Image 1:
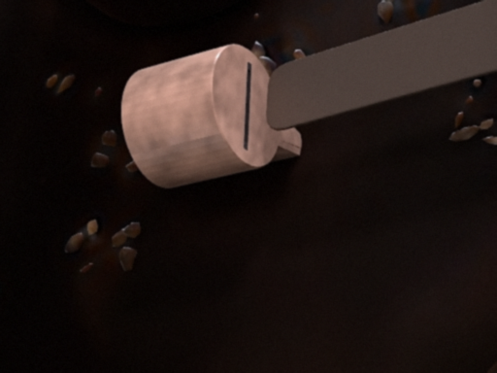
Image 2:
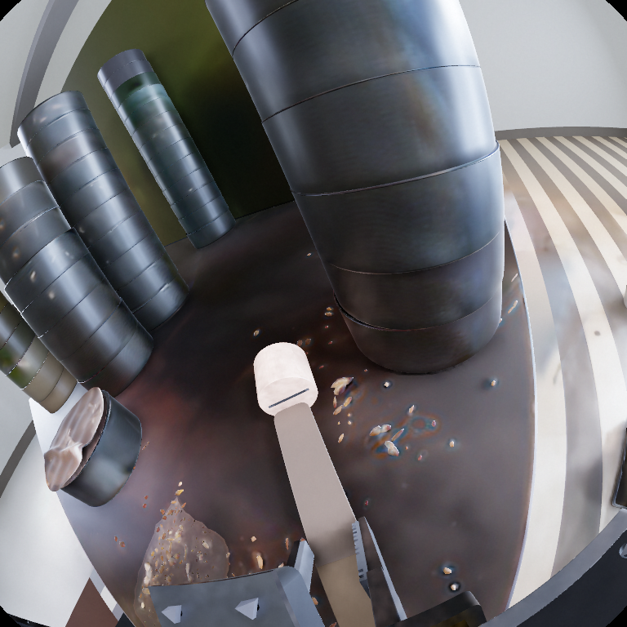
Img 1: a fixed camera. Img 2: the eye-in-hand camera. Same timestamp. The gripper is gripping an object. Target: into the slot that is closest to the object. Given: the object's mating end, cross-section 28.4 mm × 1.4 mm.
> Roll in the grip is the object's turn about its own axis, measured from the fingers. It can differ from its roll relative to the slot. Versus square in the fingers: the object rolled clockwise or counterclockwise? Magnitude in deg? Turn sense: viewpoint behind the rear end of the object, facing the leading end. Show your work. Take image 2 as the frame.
Across its leading end, its midline runs from (275, 412) to (303, 401)
Square in the fingers, that would run from (276, 413) to (303, 401)
So it's rolled about 1° clockwise
Final answer: 1° clockwise
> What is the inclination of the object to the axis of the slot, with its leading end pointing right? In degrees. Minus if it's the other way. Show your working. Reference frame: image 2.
Leading end at (289, 407)
50 mm back along its center line: (308, 464)
If it were straight, that would be at (303, 465)
The difference has a component of 4.5 px right
At about 1.59 px/mm, that's 4.5 / 1.59 = 2.8 mm
Its rear end leans asin(2.8 / 50) = 3° that way, so its leading end points left
Final answer: -3
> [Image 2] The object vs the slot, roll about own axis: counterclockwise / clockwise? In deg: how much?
6° clockwise
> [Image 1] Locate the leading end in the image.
(267, 101)
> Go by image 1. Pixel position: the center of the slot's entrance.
(247, 105)
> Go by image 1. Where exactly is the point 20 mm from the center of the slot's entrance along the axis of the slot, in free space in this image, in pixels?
(294, 93)
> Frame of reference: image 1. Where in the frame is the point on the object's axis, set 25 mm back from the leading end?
(328, 83)
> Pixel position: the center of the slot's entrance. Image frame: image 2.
(288, 398)
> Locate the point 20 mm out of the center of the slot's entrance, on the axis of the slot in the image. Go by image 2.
(293, 418)
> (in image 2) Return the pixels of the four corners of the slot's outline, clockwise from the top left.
(271, 405), (304, 389), (306, 391), (272, 406)
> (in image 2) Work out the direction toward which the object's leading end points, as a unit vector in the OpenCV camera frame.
[-0.29, -0.52, 0.81]
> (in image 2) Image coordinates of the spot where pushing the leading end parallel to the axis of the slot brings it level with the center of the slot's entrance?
(287, 398)
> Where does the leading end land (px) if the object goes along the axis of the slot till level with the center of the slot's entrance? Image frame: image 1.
(246, 106)
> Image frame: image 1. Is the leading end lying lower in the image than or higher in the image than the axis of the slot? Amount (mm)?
0.2 mm lower
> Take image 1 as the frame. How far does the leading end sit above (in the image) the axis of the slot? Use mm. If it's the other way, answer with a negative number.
-0.2
